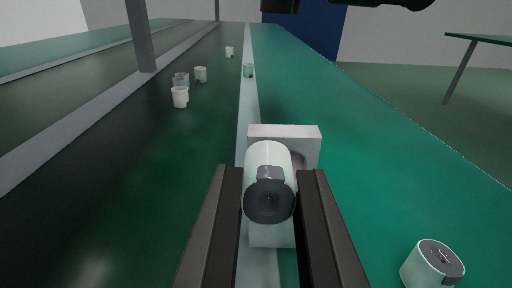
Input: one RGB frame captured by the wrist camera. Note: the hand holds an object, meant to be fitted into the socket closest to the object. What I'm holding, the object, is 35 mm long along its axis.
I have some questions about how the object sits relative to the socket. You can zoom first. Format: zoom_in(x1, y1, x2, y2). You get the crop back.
zoom_in(190, 70, 360, 240)
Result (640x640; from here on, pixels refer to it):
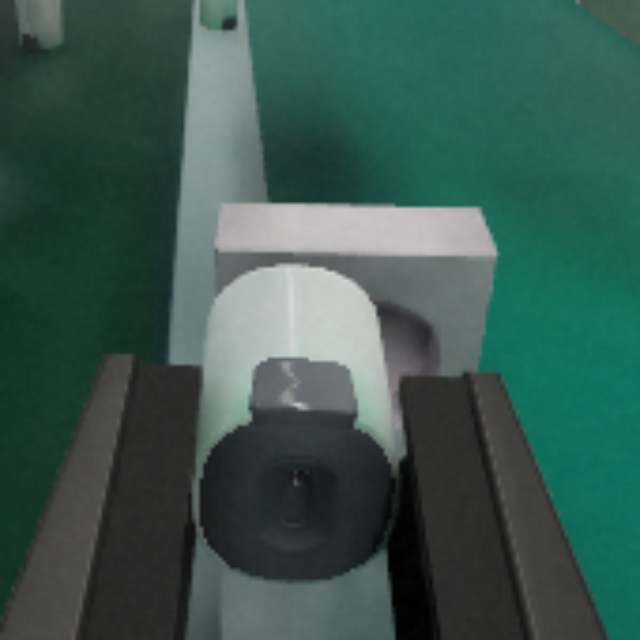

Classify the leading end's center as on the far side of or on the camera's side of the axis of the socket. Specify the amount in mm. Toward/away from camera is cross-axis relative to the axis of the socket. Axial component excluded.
camera's side, 17.0 mm

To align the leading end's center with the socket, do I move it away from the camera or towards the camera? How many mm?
away, 17.0 mm

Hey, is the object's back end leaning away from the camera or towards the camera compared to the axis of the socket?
towards

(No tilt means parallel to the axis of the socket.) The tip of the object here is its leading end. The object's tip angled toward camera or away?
away

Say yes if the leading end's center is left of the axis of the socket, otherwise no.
yes

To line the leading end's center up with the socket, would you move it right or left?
right
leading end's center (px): [291, 348]
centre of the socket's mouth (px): [361, 371]
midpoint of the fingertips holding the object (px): [296, 439]
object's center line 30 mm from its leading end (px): [294, 476]
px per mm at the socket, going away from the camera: 4.4
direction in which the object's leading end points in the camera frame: [0.03, -0.48, 0.88]
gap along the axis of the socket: 15.0 mm
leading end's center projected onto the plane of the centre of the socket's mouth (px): [290, 297]
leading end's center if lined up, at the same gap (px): [368, 426]
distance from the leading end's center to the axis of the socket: 20.5 mm
